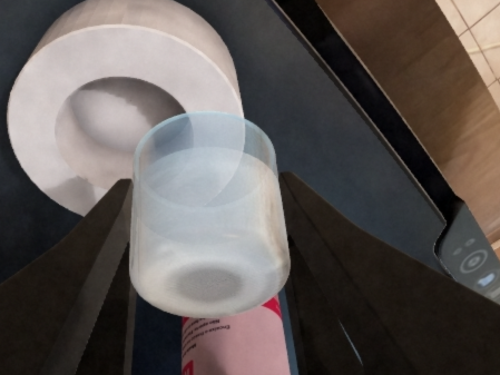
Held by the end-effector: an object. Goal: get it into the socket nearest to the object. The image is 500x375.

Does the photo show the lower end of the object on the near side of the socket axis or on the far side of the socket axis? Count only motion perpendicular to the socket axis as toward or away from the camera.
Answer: near side

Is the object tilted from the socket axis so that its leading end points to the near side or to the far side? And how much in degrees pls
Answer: near side, 7°

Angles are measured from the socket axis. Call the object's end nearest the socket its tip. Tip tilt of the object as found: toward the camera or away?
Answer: As found, the tip is tilted 7° toward the camera.

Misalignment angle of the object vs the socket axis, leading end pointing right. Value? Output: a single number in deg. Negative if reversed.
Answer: -1
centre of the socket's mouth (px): (123,139)
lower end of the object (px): (204,165)
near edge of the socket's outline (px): (125,76)
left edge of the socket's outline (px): (54,132)
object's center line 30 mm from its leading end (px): (209,264)
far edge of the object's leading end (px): (197,210)
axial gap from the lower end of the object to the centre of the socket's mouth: 14.0 mm
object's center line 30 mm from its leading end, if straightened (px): (208,253)
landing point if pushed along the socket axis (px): (203,133)
